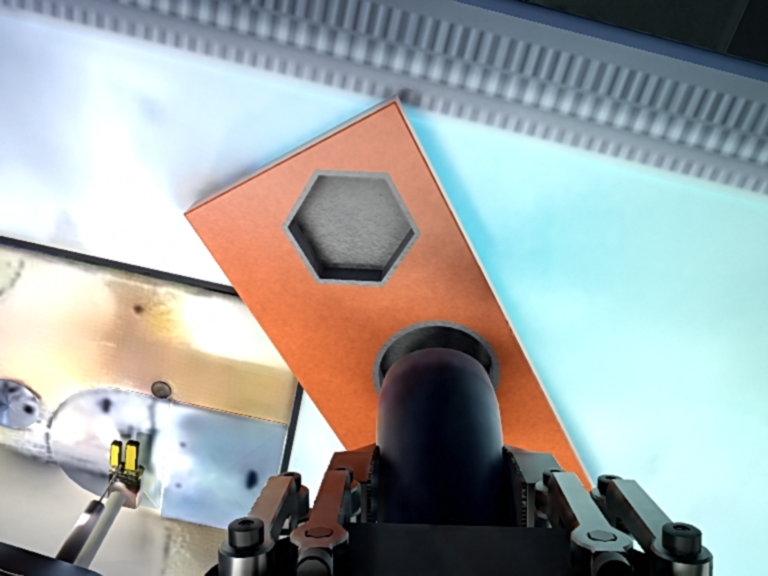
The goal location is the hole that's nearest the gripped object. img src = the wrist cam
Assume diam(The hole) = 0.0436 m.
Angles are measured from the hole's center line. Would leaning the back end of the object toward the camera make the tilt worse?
No

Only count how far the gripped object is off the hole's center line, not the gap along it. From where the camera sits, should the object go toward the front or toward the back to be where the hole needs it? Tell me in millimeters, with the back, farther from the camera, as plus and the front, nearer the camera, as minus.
-2.9 mm

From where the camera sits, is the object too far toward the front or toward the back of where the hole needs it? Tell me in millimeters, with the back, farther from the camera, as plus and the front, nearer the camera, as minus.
+2.9 mm
